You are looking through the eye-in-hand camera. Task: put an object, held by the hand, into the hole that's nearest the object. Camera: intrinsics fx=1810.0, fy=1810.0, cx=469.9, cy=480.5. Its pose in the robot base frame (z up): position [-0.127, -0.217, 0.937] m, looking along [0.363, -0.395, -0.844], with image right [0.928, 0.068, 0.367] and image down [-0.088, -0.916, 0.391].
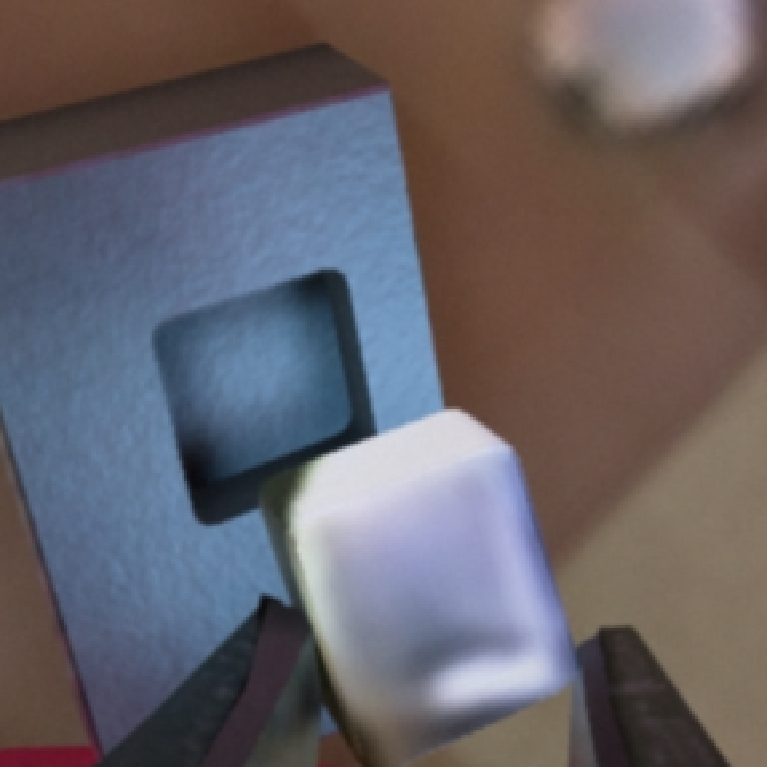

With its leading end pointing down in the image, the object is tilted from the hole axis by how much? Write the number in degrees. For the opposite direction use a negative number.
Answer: 12
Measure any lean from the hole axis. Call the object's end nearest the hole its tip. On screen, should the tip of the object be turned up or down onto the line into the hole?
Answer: up
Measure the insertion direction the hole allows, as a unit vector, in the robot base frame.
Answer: [0.00, 0.00, -1.00]
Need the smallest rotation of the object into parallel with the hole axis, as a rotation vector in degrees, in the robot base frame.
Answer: [12, 7, 0]
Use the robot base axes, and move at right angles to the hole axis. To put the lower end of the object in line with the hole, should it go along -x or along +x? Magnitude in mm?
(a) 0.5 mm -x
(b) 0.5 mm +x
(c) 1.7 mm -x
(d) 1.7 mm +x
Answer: c
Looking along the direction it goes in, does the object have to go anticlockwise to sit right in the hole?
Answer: No
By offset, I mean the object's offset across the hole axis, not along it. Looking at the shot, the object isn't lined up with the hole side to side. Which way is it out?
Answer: Right
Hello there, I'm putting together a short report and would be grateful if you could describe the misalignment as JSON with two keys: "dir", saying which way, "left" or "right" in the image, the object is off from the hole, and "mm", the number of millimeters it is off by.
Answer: {"dir": "right", "mm": 1.6}
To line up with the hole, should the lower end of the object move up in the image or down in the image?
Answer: up
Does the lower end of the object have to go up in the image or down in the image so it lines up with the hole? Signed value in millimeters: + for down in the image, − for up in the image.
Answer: -2.5
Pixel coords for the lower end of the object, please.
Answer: [397, 563]
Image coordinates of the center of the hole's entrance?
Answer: [270, 399]
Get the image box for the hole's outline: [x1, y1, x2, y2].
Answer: [145, 264, 384, 529]
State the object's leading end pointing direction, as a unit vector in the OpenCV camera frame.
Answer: [-0.26, -0.20, 0.94]
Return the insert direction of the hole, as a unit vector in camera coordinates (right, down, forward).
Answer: [-0.37, -0.39, 0.84]
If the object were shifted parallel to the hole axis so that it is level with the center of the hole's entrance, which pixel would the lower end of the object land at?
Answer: [286, 420]
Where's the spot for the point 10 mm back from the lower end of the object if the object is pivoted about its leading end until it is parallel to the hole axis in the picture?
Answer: [438, 616]
